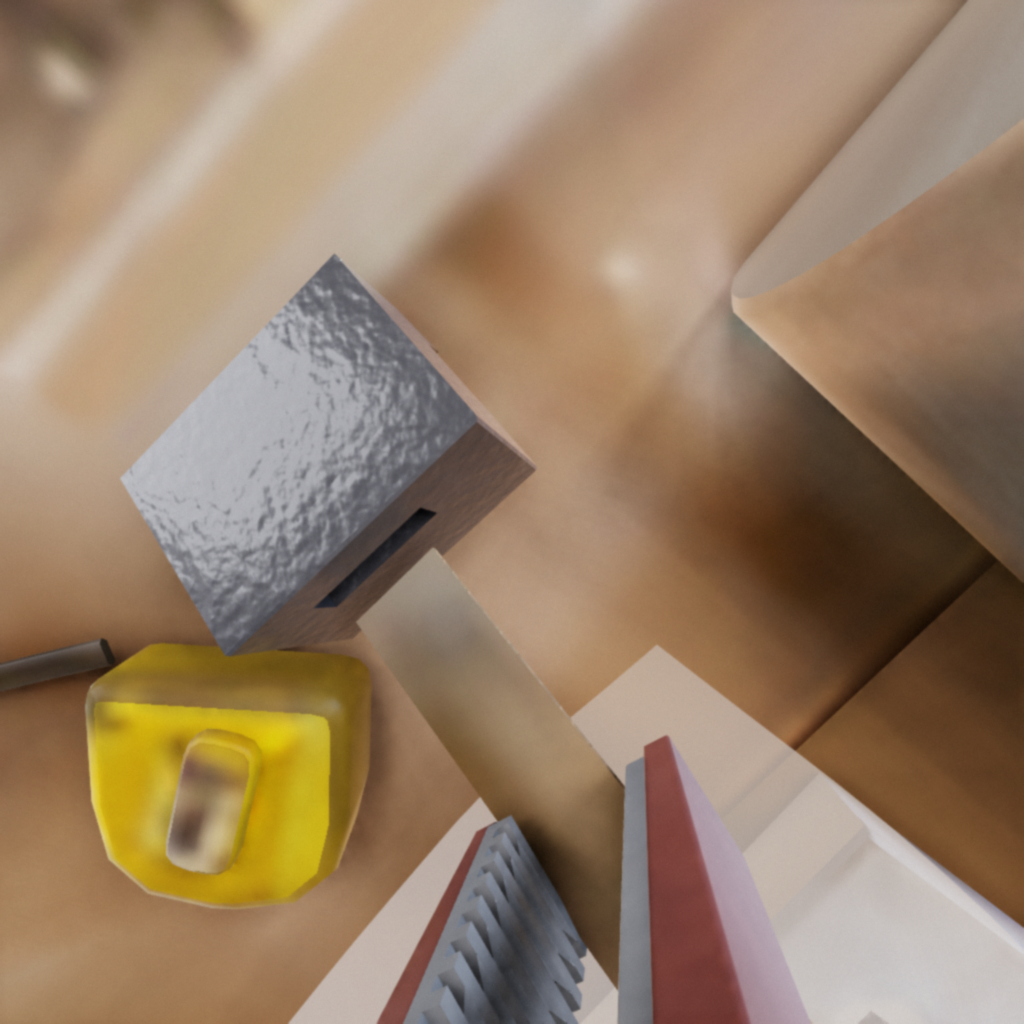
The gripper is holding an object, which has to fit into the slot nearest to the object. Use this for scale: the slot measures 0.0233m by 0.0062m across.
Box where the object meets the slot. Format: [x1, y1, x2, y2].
[160, 370, 740, 950]
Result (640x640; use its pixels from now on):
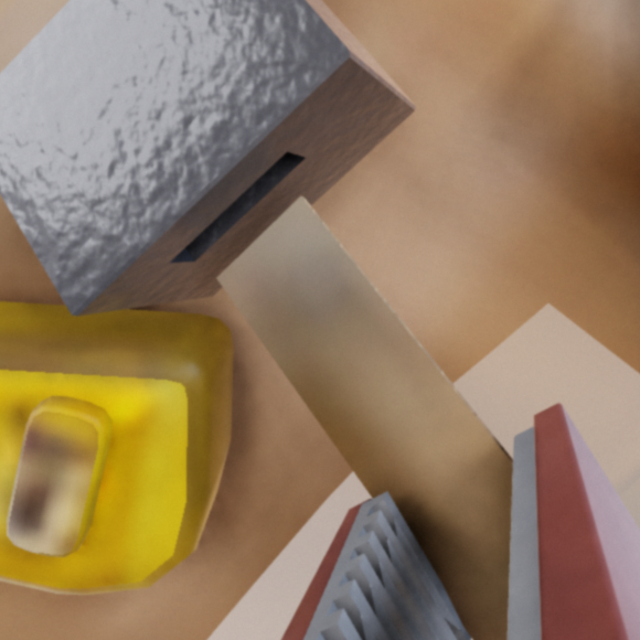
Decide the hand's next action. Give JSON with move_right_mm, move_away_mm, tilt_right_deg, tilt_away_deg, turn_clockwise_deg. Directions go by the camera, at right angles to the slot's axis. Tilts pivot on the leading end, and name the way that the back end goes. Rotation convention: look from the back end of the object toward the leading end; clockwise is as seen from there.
{"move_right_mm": 0.0, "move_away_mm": -3.6, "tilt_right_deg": -1, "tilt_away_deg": 0, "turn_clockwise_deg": 2}
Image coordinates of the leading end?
(259, 237)
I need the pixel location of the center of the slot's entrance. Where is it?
(238, 209)
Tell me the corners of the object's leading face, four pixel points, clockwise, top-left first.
(216, 278), (300, 196), (303, 196), (220, 277)
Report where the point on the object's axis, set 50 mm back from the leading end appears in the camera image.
(490, 544)
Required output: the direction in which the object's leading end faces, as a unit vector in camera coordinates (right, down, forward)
[-0.63, -0.73, 0.28]
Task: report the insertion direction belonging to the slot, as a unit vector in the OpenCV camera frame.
[-0.62, -0.73, 0.29]
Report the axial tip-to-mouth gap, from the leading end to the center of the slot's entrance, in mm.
4.1 mm
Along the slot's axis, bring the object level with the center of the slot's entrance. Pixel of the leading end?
(244, 216)
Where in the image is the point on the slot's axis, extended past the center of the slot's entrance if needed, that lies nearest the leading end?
(254, 231)
